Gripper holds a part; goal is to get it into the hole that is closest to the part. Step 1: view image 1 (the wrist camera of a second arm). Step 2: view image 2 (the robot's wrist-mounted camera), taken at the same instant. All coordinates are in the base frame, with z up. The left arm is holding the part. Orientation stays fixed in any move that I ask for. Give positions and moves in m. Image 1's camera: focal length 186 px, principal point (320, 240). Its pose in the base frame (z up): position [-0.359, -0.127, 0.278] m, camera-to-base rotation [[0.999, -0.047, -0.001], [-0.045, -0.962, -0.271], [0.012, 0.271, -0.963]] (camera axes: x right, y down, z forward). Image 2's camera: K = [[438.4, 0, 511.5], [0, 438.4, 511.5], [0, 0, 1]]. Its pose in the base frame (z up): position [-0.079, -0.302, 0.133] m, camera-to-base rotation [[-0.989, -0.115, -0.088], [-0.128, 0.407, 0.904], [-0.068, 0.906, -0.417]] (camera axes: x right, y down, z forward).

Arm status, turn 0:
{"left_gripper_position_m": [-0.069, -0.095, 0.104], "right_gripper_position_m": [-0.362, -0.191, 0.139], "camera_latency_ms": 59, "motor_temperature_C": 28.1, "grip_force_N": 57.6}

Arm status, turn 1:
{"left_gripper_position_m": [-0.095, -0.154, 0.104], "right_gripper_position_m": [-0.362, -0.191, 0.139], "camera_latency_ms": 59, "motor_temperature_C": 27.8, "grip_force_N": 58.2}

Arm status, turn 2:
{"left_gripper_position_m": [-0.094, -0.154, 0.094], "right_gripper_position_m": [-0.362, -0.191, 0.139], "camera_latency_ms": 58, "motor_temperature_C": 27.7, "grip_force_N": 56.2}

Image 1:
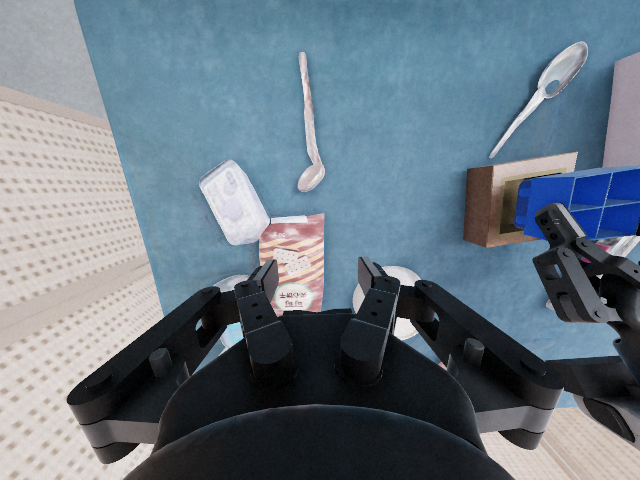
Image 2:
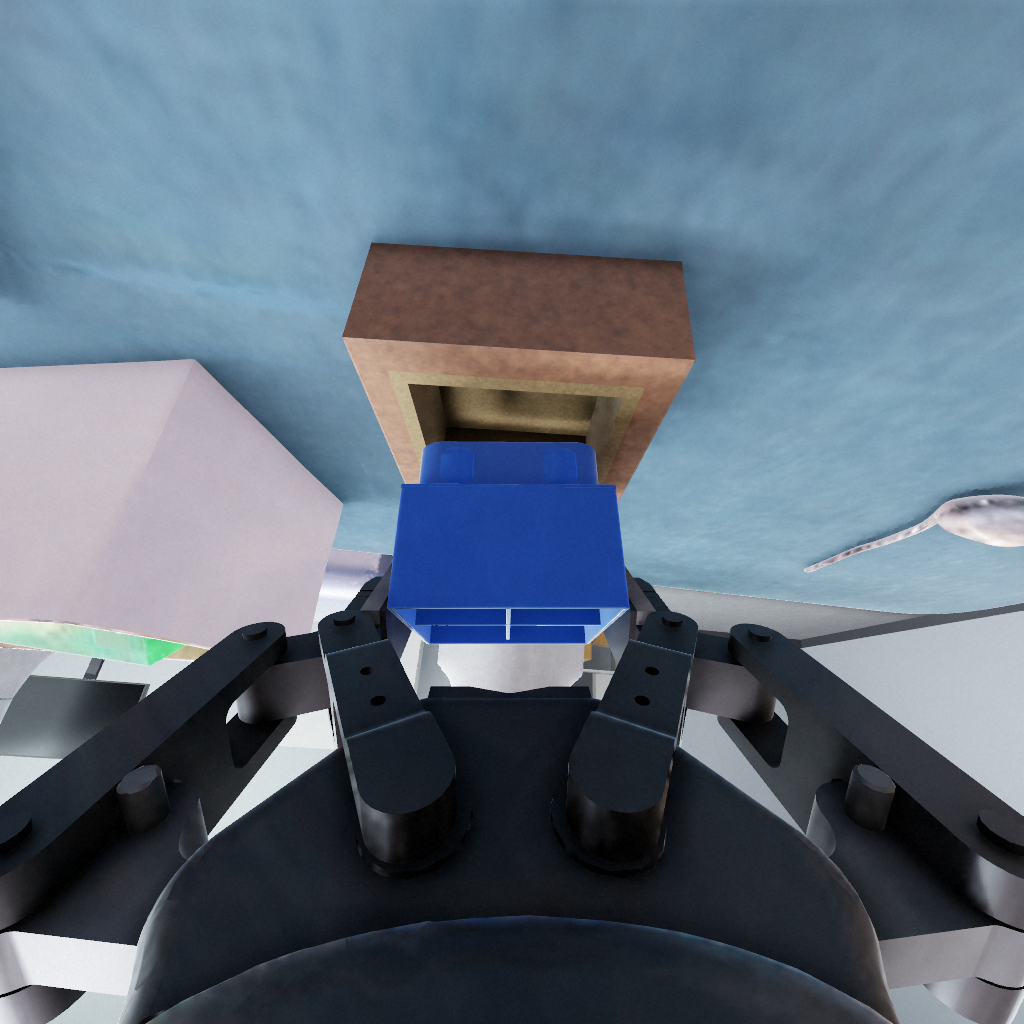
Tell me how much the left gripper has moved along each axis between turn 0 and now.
[-0.025, -0.059, -0.010]
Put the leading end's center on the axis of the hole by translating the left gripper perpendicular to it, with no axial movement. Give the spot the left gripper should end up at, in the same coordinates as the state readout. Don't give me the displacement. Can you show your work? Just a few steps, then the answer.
Now at [-0.094, -0.154, 0.094]
Move by [0.000, -0.004, 0.000]
x: -0.094 + 0.000 = -0.094
y: -0.154 - 0.004 = -0.158
z: 0.094 + 0.000 = 0.094
=> [-0.094, -0.158, 0.094]
